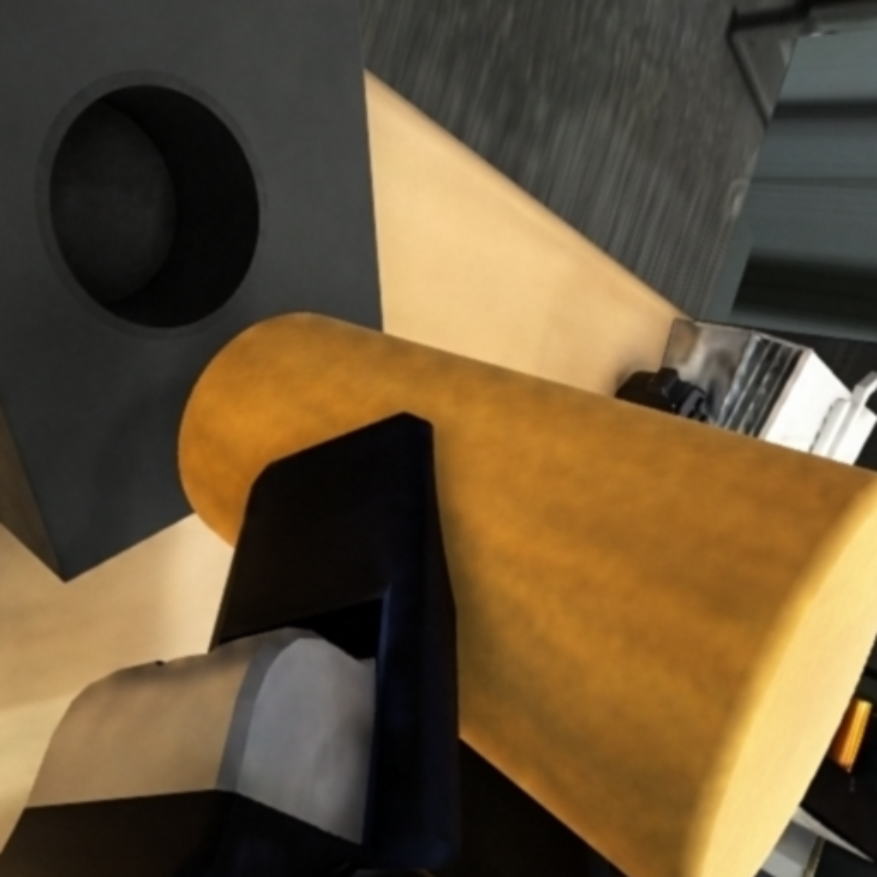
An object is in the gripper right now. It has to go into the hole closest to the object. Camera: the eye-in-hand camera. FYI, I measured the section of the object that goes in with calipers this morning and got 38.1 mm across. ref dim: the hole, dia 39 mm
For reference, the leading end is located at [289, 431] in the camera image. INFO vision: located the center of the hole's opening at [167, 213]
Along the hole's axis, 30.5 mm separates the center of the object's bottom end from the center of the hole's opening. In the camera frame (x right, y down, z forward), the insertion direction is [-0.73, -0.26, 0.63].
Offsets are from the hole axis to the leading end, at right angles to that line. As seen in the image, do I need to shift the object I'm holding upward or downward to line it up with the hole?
upward

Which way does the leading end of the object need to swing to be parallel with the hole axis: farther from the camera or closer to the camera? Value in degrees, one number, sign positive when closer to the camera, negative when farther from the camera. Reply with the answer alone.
+6.0

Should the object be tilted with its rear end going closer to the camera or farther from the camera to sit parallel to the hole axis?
farther

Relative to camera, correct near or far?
Near

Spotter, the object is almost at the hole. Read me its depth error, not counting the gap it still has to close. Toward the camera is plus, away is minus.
-10.9 mm

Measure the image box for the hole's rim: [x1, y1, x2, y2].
[49, 85, 259, 328]

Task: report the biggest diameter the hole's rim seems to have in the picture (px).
245 px

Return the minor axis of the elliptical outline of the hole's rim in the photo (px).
206 px

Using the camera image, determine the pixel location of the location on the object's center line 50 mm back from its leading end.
[556, 574]

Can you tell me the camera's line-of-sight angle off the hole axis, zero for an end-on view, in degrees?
30.6°

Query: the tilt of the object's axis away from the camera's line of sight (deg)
38.9°

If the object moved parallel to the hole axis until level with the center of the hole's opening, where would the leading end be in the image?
[182, 388]

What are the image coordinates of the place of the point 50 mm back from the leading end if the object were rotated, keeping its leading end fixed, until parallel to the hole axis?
[584, 552]
